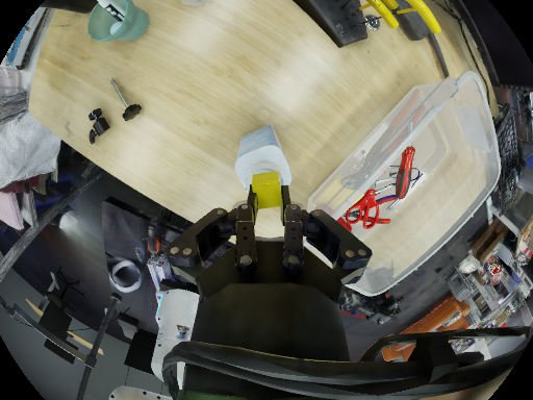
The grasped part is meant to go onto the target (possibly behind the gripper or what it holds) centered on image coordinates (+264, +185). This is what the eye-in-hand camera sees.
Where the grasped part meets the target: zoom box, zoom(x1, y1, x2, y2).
zoom(210, 120, 320, 230)
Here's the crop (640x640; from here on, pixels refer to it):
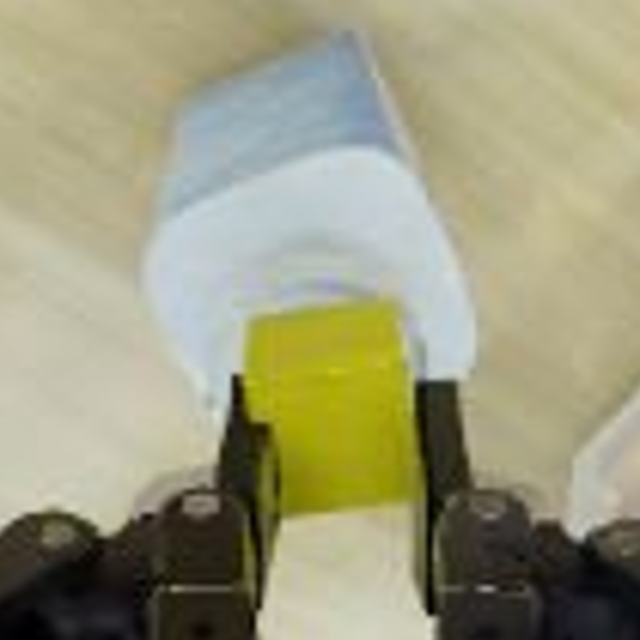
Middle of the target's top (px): x=319, y=382
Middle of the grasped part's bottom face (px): x=330, y=370
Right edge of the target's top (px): x=431, y=375
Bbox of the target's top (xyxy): [209, 282, 430, 475]
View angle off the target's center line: 28.3°
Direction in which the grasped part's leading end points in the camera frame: [-0.03, -0.52, 0.85]
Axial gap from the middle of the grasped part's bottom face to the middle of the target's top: 3 mm
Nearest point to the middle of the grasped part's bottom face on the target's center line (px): x=320, y=390
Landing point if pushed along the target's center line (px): x=329, y=363
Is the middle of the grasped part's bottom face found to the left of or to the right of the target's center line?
Right
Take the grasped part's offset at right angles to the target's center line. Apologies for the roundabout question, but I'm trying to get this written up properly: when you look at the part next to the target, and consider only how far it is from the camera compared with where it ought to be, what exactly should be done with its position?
Move it farther from the camera
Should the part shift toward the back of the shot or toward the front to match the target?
Toward the back
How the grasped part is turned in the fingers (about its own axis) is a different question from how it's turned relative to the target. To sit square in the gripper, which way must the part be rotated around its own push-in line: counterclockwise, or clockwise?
It must be rotated clockwise, by 8.2 degrees.
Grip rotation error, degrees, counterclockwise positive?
+8.2°
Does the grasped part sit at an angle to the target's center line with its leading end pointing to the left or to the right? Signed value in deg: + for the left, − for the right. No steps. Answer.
0.0
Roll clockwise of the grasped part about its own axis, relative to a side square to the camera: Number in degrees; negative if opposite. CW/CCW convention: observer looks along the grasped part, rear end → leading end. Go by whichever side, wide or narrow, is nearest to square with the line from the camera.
-4.0
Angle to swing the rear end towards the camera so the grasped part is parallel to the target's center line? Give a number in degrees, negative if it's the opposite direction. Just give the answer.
-0.9
